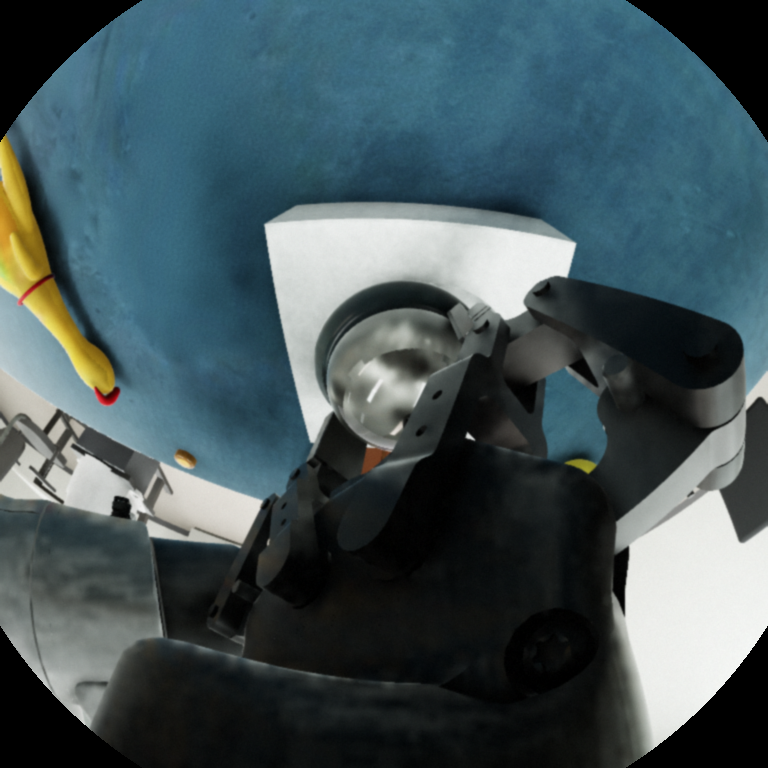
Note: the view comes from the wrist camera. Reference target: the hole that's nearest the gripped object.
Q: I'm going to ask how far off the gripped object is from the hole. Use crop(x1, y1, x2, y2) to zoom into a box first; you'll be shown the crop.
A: crop(250, 90, 580, 420)
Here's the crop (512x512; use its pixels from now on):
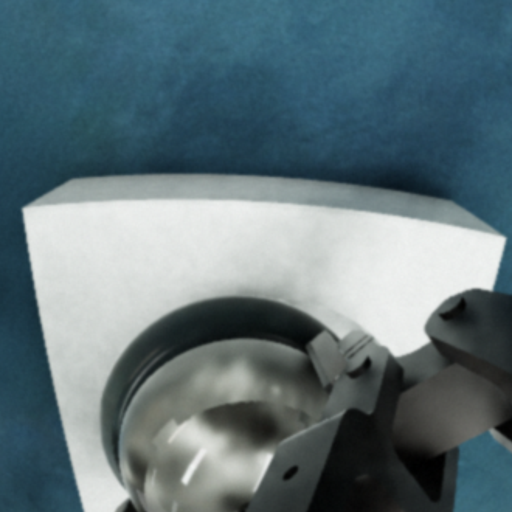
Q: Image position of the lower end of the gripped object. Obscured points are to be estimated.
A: (234, 425)
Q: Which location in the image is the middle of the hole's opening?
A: (274, 420)
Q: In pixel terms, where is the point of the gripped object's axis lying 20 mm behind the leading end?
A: (241, 462)
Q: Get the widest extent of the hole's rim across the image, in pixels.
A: 257
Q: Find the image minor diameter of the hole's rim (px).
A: 207
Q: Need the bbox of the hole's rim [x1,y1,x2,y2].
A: [146, 299, 402, 507]
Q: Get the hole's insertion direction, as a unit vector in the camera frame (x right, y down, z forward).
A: [0.08, -0.67, 0.74]
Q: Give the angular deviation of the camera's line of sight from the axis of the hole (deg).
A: 38
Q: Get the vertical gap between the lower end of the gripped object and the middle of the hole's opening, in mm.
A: 8.0
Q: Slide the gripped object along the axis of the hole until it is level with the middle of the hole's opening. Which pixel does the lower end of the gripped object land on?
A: (235, 409)
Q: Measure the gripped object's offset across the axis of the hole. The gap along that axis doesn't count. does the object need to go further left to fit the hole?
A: no
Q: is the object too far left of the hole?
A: yes
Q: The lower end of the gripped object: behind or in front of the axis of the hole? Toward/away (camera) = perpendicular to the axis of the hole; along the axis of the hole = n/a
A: In front
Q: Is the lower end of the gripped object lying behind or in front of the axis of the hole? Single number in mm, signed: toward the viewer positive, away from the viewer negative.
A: +4.1
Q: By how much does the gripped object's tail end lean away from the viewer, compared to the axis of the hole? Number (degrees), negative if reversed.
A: -8
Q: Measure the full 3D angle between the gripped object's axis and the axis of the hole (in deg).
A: 11
